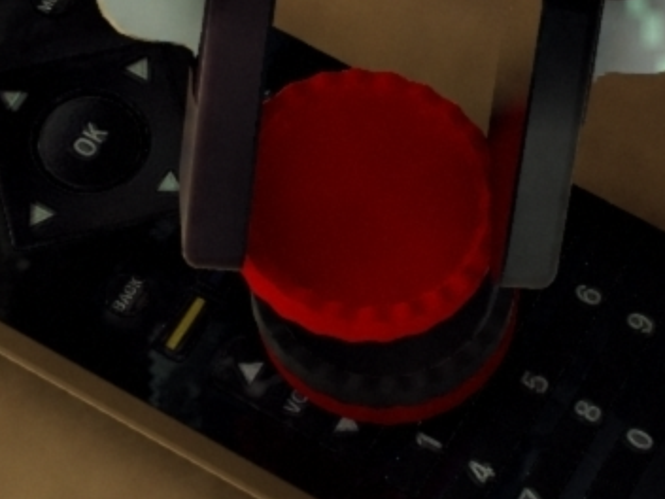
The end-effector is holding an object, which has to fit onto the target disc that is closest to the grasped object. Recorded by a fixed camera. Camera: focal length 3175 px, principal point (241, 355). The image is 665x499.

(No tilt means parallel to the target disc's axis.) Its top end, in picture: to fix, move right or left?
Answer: left
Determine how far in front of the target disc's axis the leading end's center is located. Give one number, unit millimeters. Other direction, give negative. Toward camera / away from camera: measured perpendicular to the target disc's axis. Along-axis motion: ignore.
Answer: 1.1
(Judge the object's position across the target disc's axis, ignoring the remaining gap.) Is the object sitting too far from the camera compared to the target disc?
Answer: No
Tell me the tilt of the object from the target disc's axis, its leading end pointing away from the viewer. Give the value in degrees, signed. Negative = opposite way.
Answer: -1
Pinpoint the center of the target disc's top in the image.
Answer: (383, 267)
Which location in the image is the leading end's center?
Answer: (359, 216)
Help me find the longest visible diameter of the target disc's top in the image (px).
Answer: 268 px
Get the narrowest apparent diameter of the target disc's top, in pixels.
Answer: 243 px
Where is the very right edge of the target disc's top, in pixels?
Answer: (518, 272)
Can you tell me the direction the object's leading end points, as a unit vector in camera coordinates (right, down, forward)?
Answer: [-0.10, 0.38, 0.92]
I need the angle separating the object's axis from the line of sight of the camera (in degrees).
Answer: 26°
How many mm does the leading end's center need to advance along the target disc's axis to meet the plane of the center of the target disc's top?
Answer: 17.5 mm
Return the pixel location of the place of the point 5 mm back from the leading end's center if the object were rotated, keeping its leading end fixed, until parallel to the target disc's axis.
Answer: (359, 198)
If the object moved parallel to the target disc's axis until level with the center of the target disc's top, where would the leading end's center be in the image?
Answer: (357, 274)
